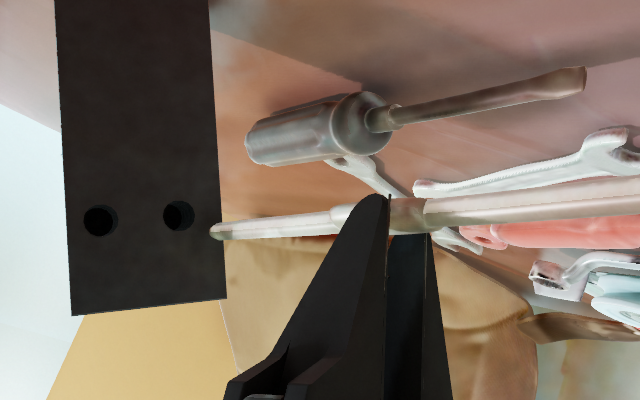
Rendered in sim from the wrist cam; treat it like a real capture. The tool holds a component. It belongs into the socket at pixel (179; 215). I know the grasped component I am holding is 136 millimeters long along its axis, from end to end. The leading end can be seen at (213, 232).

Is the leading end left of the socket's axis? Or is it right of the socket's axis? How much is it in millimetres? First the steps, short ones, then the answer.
Leading end at (213, 232), socket at (179, 215)
Gap along the axis ≈ 1.0 mm
Pushed straight in, it lands at (212, 232)
Its miss has a component of 33.7 px right
Scale that way ≈ 3.87 px/mm
Offset = 33.7 / 3.87 = 8.7 mm
Final answer: Right, 8.7 mm

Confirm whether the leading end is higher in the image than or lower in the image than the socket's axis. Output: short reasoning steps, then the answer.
Leading end at (213, 232), socket at (179, 215)
Gap along the axis ≈ 1.0 mm
Pushed straight in, it lands at (212, 232)
Its miss has a component of 16.1 px down in the image
Scale that way ≈ 3.86 px/mm
Offset = 16.1 / 3.86 = 4.2 mm
Final answer: Lower

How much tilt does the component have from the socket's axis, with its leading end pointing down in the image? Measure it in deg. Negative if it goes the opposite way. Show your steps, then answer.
Leading end at (213, 232)
50 mm back along its center line: (326, 222)
If it were straight, that would be at (271, 230)
The difference has a component of 7.7 px up in the image
At about 5.26 px/mm, that's 7.7 / 5.26 = 1.5 mm
Its tail end leans asin(1.5 / 50) = 2° that way, so its leading end points down in the image
Final answer: 2
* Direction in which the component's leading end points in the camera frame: [-0.58, 0.08, 0.81]
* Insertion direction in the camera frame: [-0.37, 0.06, 0.93]
